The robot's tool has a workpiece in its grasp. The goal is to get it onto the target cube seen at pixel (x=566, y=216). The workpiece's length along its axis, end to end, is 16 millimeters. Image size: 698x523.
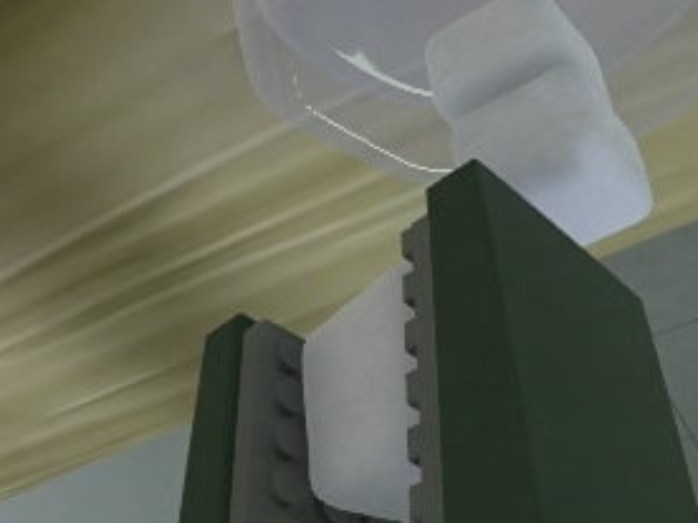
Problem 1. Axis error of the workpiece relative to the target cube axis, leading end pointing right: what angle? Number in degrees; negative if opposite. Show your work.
Leading end at (403, 310)
10 mm back along its center line: (417, 417)
If it were straight, that would be at (419, 417)
The difference has a component of 1.3 px left
At about 12.55 px/mm, that's 1.3 / 12.55 = 0.1 mm
Its back end leans asin(0.1 / 10) = 1° that way, so its leading end points right
Answer: 1

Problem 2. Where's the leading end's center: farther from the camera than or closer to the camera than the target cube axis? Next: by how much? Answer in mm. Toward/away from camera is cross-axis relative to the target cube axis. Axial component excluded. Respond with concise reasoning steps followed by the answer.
Leading end at (403, 310), target cube at (566, 216)
Gap along the axis ≈ 14.4 mm
Pushed straight on, it lands at (383, 180)
Its miss has a component of 73.3 px closer to the camera
Scale that way ≈ 6.31 px/mm
Offset = 73.3 / 6.31 = 11.6 mm
Answer: closer, 11.6 mm

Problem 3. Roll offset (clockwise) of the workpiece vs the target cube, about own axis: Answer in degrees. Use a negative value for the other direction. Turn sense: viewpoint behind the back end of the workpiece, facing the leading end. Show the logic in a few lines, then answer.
Across its leading end, its midline runs from (344, 291) to (457, 328)
Matched to the target cube, that would run from (360, 281) to (442, 337)
So it's rolled about 17° counterclockwise
Answer: -17

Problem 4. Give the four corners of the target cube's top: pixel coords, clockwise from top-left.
(465, 212), (600, 146), (658, 220), (536, 275)

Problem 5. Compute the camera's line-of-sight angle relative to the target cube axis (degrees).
55 deg

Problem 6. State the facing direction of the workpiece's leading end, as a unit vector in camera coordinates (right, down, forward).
[-0.08, -0.89, 0.45]
